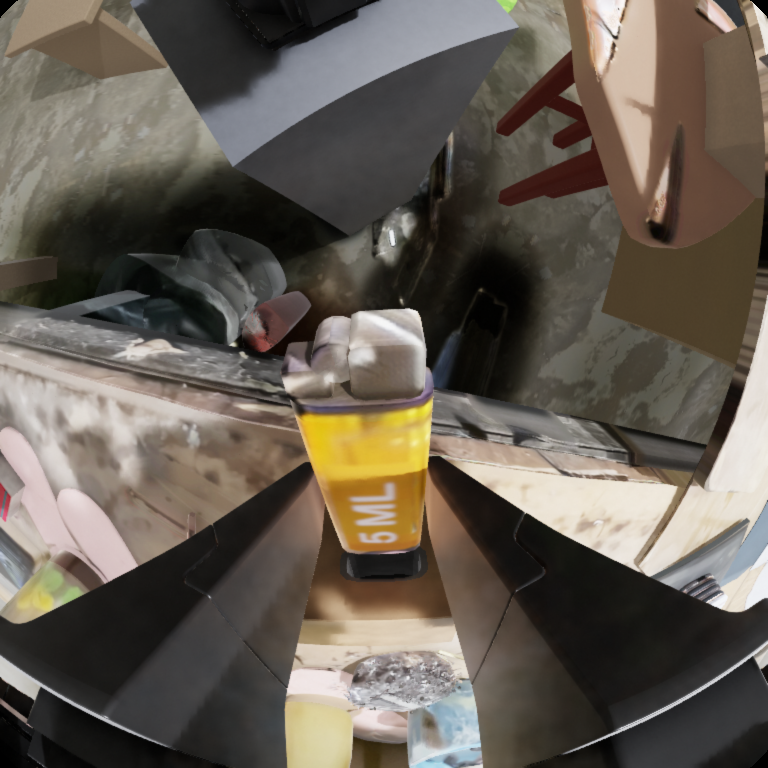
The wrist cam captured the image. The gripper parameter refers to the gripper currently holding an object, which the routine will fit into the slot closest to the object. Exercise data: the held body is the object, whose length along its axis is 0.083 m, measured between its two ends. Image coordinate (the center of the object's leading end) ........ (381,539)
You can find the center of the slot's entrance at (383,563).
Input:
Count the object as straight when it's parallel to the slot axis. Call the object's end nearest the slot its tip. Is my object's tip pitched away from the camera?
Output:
Yes.
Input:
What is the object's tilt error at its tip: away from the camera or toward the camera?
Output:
The tip is off by 7° away from the camera.
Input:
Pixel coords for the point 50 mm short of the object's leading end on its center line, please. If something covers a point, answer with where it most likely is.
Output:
(369,452)
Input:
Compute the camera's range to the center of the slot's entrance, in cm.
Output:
14.2 cm
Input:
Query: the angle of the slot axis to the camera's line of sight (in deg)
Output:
26°
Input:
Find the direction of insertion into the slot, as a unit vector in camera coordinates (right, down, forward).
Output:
[0.05, 0.81, 0.58]
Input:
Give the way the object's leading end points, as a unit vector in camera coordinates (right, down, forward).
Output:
[0.04, 0.73, 0.68]
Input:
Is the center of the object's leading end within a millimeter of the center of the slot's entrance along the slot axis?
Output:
No
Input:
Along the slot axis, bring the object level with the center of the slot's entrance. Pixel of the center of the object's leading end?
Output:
(384,563)
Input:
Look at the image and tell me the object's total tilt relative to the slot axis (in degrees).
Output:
7°
